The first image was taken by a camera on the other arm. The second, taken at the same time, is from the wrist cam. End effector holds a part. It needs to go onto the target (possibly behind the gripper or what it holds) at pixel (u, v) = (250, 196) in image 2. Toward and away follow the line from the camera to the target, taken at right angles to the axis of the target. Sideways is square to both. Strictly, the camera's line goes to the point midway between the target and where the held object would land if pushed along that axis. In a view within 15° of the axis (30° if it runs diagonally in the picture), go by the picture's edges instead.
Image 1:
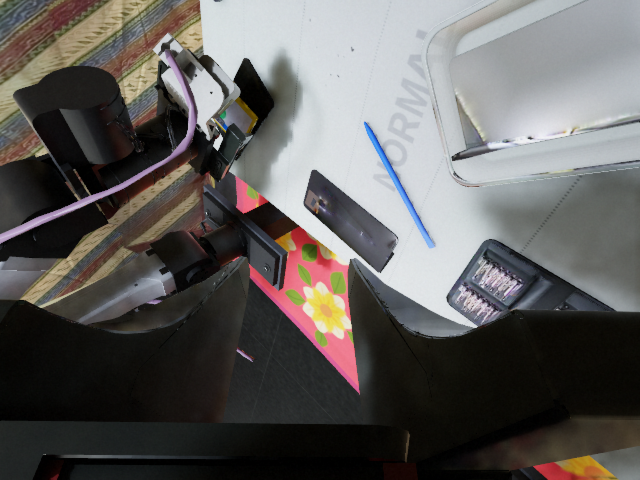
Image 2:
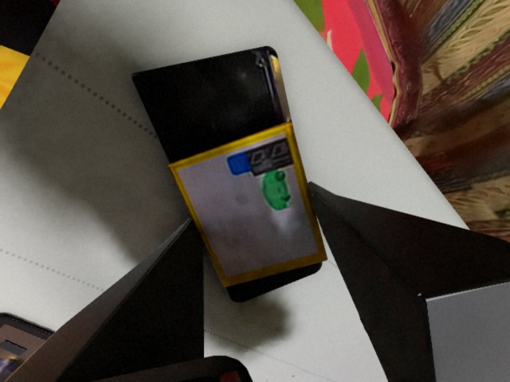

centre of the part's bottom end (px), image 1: x=234, y=116
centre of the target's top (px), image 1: x=239, y=115
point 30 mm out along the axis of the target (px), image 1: x=221, y=119
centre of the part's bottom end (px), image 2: x=253, y=212
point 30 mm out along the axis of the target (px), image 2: x=262, y=216
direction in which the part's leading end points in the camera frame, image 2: [0.03, -0.31, 0.95]
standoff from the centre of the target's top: 13 mm
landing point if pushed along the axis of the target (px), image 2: x=249, y=204
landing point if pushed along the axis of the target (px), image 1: x=241, y=114
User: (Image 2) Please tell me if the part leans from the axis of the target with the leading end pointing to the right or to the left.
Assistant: right
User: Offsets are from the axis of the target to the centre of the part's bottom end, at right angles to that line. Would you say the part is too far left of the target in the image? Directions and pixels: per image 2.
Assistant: Yes
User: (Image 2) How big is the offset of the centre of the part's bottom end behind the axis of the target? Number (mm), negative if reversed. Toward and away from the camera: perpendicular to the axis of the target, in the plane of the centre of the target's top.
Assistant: +5
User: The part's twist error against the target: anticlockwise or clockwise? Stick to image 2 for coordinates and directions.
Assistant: The twist error is anticlockwise.
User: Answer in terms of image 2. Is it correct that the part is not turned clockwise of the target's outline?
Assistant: Yes
